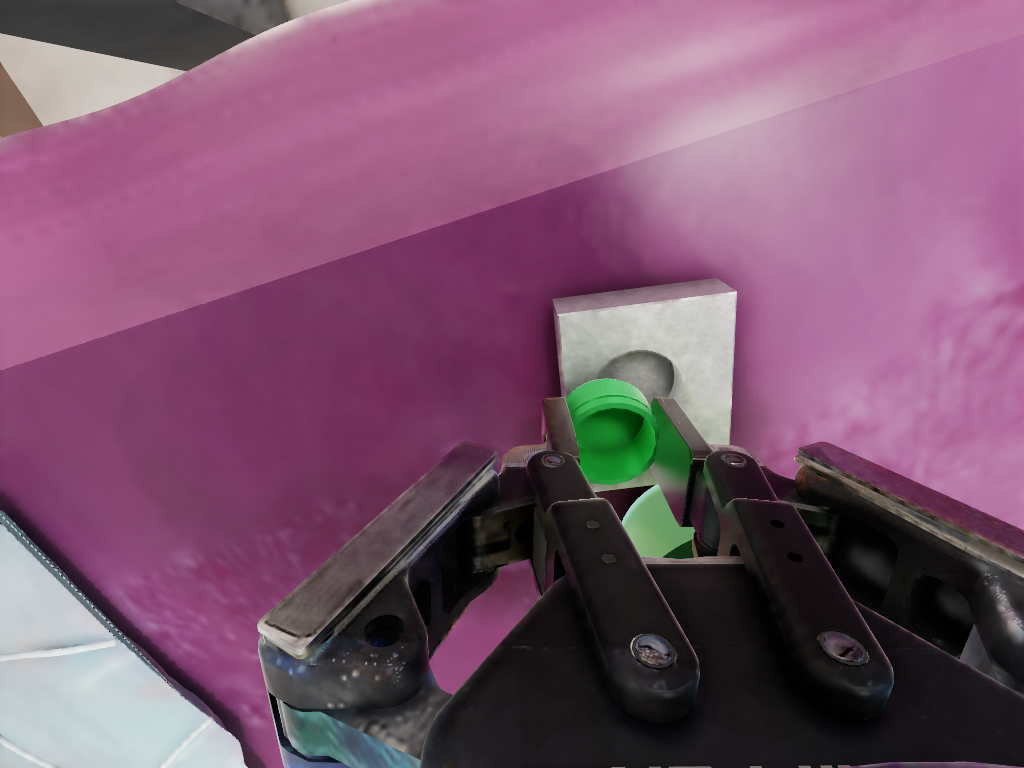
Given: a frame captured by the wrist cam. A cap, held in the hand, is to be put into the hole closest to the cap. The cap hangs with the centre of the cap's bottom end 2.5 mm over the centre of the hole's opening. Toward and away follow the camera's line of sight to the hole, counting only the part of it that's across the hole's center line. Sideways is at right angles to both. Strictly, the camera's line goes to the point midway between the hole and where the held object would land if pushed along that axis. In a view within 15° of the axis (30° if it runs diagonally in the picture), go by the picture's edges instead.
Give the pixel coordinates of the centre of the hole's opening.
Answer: (636, 393)
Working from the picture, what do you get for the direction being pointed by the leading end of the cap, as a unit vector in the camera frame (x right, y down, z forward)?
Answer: [-0.01, -0.49, 0.87]
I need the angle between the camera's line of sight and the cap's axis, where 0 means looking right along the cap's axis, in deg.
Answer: 34°
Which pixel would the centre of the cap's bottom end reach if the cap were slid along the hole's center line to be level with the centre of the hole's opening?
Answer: (601, 412)
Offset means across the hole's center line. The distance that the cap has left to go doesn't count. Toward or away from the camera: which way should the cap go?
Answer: Toward the camera
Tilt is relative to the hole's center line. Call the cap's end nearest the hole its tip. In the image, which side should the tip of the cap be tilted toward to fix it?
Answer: Left
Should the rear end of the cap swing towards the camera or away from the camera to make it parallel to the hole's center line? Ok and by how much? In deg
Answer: Towards, 4°
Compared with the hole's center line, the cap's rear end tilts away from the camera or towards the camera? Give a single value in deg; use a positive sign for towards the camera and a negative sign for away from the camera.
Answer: -4
